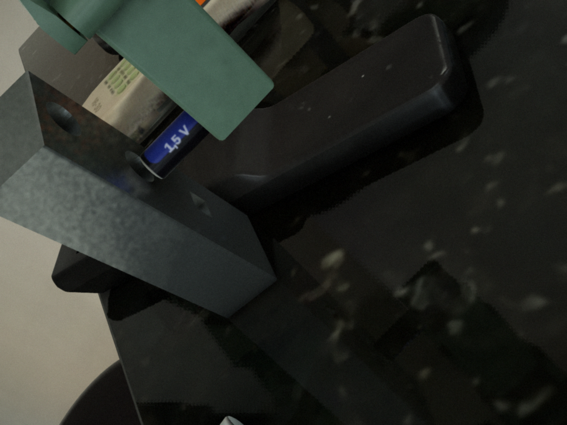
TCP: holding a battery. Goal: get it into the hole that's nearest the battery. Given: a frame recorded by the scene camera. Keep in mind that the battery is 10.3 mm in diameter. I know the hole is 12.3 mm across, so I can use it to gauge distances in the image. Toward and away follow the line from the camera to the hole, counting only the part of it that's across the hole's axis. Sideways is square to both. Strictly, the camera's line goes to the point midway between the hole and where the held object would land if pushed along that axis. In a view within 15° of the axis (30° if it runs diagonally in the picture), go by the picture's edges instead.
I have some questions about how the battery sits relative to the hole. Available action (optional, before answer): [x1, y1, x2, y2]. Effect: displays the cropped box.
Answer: [90, 80, 230, 220]
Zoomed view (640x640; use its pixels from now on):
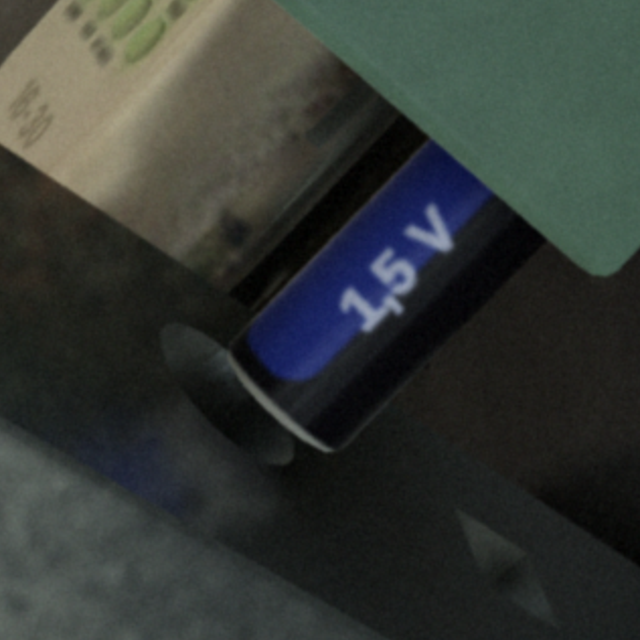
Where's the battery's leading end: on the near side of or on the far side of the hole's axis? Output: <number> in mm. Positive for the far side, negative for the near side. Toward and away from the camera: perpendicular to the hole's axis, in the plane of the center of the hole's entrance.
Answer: -2.0
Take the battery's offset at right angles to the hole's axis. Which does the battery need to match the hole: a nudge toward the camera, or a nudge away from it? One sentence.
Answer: It needs a nudge away from the camera.
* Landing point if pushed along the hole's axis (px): (248,431)
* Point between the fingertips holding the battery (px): (611,42)
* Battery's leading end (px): (276,406)
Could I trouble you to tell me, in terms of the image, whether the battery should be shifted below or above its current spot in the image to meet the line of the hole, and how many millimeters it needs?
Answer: Above, 2.7 mm
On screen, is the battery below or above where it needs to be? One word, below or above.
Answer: below
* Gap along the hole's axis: 2.7 mm
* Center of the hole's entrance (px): (228,394)
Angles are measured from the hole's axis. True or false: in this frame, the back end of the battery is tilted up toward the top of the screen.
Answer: True
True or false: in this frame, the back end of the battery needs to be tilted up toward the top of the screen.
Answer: False
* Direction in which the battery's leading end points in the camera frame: [-0.71, 0.70, 0.06]
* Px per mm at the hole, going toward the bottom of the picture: 14.9
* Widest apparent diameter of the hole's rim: 184 px
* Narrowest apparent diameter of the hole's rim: 63 px
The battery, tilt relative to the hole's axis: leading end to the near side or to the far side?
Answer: Near side
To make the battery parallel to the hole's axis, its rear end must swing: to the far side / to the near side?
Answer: Near side
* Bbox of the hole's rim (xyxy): [160, 323, 293, 464]
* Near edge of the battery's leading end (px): (266,414)
